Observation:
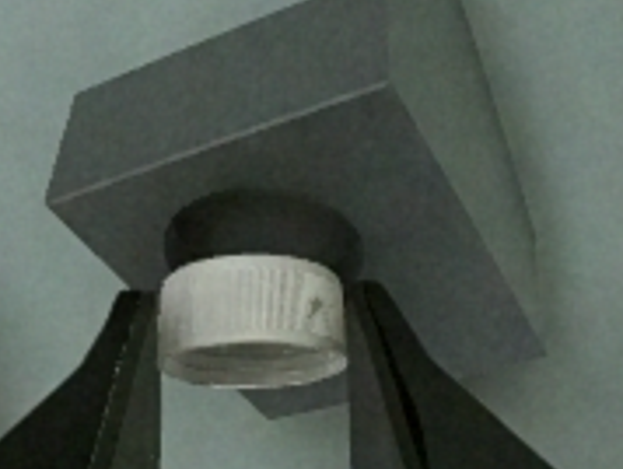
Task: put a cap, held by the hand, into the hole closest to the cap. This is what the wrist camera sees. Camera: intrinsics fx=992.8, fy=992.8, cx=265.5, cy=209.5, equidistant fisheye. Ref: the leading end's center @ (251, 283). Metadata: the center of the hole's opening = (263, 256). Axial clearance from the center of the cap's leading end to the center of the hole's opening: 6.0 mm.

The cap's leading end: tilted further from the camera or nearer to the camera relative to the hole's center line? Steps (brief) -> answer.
If it were straight, the cap would be seen about 53° from end-on
It's seen about 71° from end-on
Its rear end leans 71 - 53 = 18° further from the camera, so its leading end points nearer to the camera
Final answer: nearer

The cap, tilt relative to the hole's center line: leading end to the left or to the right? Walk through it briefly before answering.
Leading end at (251, 283)
10 mm back along its center line: (252, 342)
If it were straight, that would be at (246, 334)
The difference has a component of 6.9 px to the right
At about 6.34 px/mm, that's 6.9 / 6.34 = 1.1 mm
Its rear end leans asin(1.1 / 10) = 6° that way, so its leading end points to the left
Final answer: left
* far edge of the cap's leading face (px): (246, 310)
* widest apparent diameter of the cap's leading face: 179 px
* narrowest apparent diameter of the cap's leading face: 59 px
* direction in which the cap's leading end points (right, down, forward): [-0.02, -0.92, 0.40]
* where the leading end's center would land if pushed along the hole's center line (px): (253, 254)
